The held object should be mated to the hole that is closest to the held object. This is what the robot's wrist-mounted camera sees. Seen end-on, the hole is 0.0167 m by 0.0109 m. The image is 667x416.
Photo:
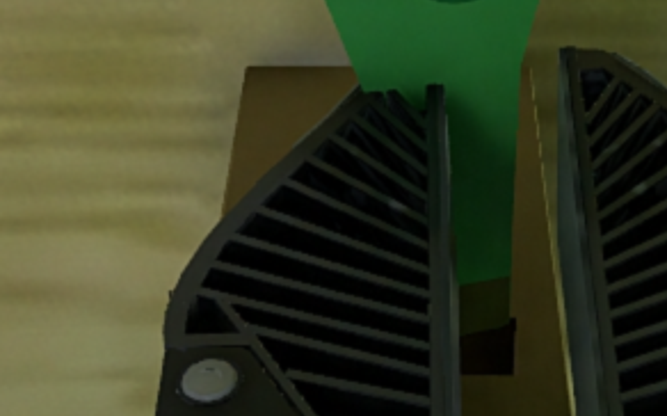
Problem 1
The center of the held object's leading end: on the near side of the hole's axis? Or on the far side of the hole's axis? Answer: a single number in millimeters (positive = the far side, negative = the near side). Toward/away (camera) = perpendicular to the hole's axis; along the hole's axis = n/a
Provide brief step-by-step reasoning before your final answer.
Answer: Leading end at [446, 318], hole at [447, 345]
Gap along the axis ≈ 4.4 mm
Pushed straight in, it lands at [445, 348]
Its miss has a component of 3.6 px to the near side
Scale that way ≈ 5.4 px/mm
Offset = 3.6 / 5.4 = 0.7 mm
Final answer: -0.7
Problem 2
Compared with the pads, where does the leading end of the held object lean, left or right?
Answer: Left
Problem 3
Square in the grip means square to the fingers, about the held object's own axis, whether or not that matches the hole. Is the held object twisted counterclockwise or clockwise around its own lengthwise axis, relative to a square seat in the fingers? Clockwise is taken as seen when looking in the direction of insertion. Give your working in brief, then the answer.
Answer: Across its leading end, its midline runs from [394, 325] to [497, 312]
Square in the fingers, that would run from [394, 319] to [498, 318]
So it's rolled about 8° counterclockwise
Final answer: Counterclockwise
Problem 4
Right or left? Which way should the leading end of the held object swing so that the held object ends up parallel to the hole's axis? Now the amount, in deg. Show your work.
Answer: Leading end at [446, 318]
30 mm back along its center line: [444, 123]
If it were straight, that would be at [450, 96]
The difference has a component of 5.4 px left
At about 9.43 px/mm, that's 5.4 / 9.43 = 0.6 mm
Its tail end leans asin(0.6 / 30) = 1° that way, so its leading end points right
Final answer: 1° left
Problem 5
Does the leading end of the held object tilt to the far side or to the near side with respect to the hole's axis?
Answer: Far side
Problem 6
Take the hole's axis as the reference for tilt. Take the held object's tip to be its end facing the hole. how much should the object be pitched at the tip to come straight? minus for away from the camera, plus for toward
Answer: +10°
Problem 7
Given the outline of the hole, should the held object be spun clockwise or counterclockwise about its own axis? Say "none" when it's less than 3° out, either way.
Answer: Clockwise
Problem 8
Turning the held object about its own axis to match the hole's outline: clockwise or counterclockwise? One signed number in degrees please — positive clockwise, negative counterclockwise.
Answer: 8
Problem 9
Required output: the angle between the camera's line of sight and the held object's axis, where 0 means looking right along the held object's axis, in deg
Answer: 43
